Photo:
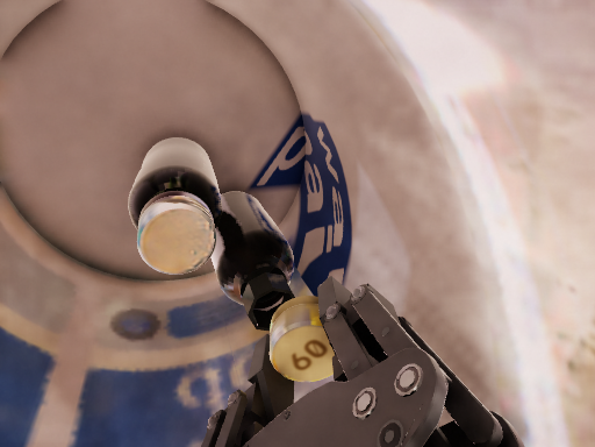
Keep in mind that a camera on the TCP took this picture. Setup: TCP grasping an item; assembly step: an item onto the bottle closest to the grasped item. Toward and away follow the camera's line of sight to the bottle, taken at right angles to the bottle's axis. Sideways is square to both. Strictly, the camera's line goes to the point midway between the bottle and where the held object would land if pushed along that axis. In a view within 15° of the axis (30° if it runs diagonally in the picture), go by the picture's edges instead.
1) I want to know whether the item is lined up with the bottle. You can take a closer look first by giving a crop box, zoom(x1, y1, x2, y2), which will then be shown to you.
zoom(190, 220, 350, 380)
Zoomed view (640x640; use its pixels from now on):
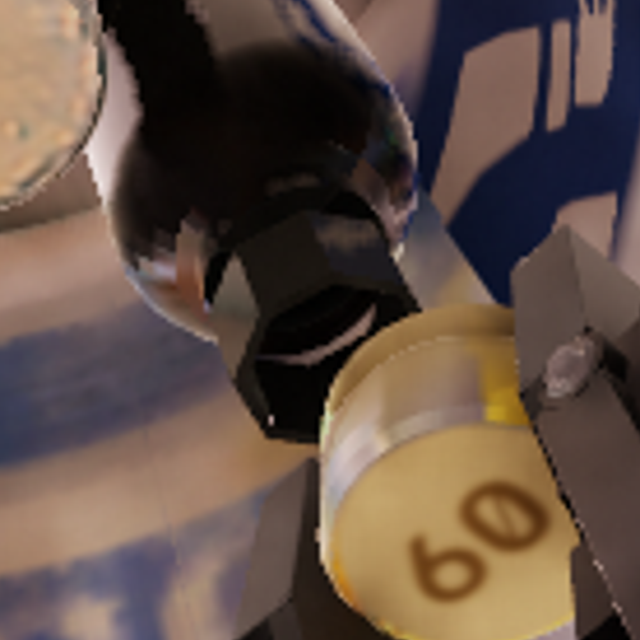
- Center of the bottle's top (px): [336, 362]
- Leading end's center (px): [469, 421]
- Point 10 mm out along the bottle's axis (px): [362, 419]
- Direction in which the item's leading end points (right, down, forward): [-0.01, -0.38, 0.93]
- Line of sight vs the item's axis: 37.0°
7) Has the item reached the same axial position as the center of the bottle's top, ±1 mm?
No
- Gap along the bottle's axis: 21.2 mm
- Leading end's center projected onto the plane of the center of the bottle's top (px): [403, 300]
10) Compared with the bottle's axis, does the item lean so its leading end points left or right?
Right
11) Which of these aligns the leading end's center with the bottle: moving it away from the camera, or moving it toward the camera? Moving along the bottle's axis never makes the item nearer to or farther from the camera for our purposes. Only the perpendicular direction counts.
Away
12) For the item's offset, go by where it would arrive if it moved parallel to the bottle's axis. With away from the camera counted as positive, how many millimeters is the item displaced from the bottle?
-3.1 mm
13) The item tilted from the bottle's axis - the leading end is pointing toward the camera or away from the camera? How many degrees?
Away, 7.5°
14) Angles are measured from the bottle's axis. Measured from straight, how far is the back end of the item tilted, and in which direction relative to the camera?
7.5°, toward the camera
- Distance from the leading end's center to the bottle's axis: 9.8 mm
